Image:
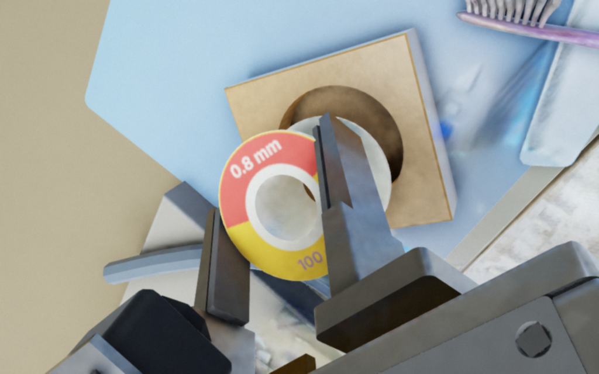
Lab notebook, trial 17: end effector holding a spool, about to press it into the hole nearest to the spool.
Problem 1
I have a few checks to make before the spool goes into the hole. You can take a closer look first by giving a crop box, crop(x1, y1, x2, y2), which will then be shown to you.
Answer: crop(190, 74, 490, 374)
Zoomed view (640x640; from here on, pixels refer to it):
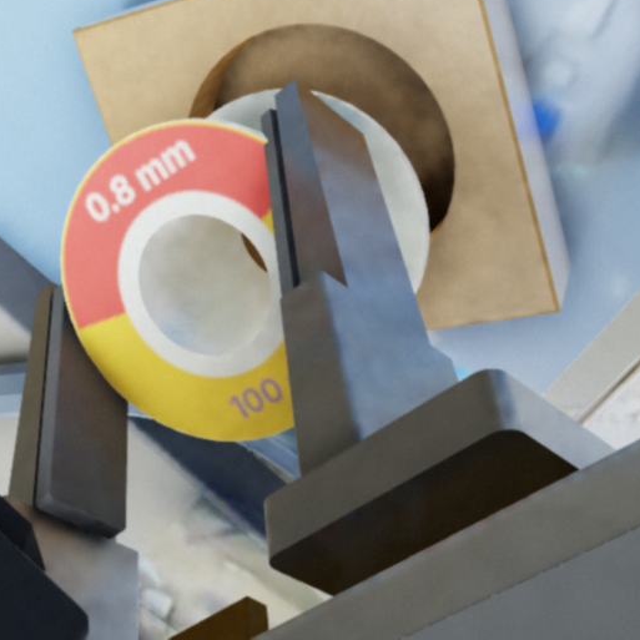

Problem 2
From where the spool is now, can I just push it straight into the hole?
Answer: Not yet. Swing the spool's rear end 3 degrees right and 6 degrees toward the bottom of the picture, pivoting on its leading end. Shift the spool 2 mm right and 10 mm toward the top of the picture. Then slide it straight in.
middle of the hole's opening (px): (314, 163)
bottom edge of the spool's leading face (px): (285, 355)
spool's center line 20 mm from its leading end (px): (249, 255)
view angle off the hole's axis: 24 degrees
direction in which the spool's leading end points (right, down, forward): [0.40, -0.24, 0.88]
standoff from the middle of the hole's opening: 6 mm
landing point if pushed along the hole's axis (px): (303, 215)
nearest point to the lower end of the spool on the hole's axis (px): (304, 173)
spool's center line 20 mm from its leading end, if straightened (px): (256, 269)
